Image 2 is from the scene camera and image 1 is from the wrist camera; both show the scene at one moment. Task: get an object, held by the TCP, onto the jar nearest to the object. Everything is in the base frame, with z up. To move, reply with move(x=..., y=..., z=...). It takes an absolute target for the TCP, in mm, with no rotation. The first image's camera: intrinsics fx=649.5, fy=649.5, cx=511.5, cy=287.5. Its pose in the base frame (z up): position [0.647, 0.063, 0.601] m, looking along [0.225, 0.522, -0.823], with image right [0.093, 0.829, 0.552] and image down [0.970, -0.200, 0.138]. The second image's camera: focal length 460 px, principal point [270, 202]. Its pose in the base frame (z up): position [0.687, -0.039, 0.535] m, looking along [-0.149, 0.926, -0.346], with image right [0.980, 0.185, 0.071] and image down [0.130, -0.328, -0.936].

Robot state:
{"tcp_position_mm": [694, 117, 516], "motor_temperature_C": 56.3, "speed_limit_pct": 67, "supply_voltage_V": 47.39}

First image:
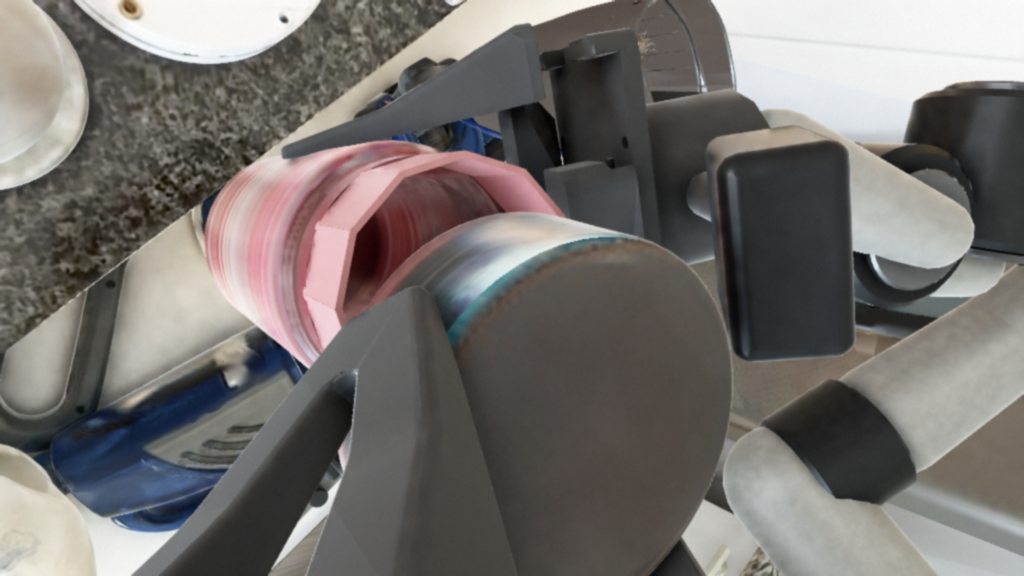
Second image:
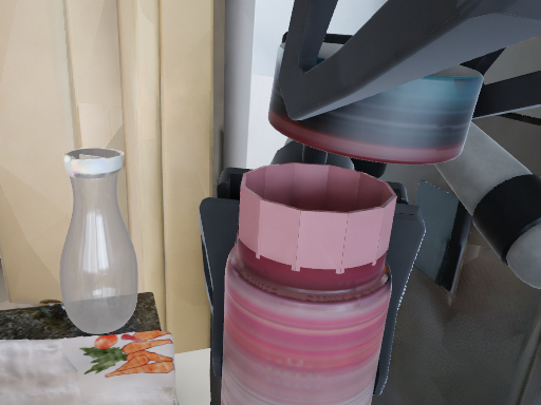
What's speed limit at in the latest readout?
67%

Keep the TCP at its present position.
move(x=694, y=117, z=516)
